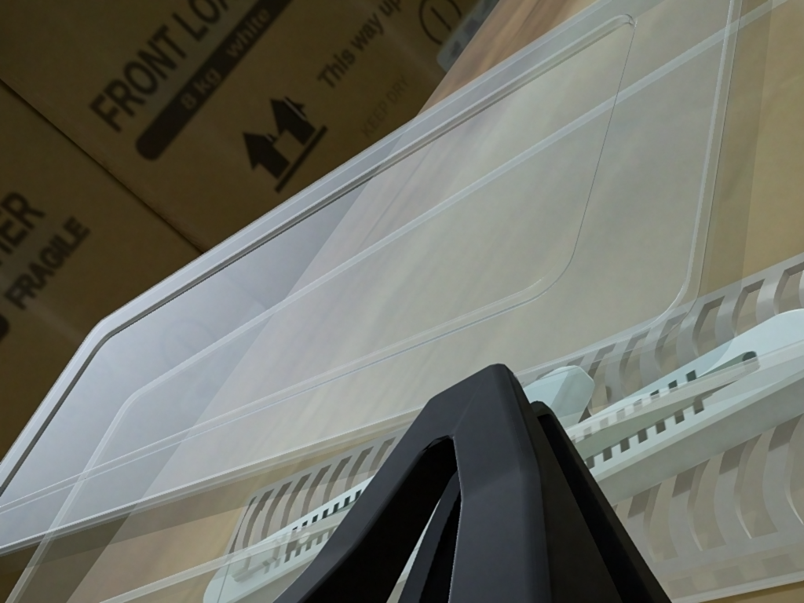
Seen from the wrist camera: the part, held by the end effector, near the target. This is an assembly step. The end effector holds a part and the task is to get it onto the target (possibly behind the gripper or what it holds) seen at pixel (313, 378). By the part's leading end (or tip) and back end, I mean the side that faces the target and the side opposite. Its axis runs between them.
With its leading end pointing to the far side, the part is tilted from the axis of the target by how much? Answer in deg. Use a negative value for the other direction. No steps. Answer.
1
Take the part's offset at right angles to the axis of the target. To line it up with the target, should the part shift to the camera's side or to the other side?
the camera's side
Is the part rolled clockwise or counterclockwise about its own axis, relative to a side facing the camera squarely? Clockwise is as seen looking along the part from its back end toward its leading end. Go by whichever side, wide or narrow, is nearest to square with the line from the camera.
counterclockwise
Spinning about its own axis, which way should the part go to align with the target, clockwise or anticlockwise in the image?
It should go anticlockwise.
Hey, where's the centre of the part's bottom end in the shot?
(257, 343)
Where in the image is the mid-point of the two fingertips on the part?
(491, 403)
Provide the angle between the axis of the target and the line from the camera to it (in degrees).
69
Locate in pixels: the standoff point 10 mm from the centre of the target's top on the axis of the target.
(286, 355)
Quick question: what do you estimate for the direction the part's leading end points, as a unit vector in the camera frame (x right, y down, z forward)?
[0.68, 0.62, 0.39]
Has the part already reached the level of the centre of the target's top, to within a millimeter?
no
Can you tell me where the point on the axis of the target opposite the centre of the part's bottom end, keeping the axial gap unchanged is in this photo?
(270, 341)
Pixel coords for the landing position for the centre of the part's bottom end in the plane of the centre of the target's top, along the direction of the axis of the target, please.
(300, 379)
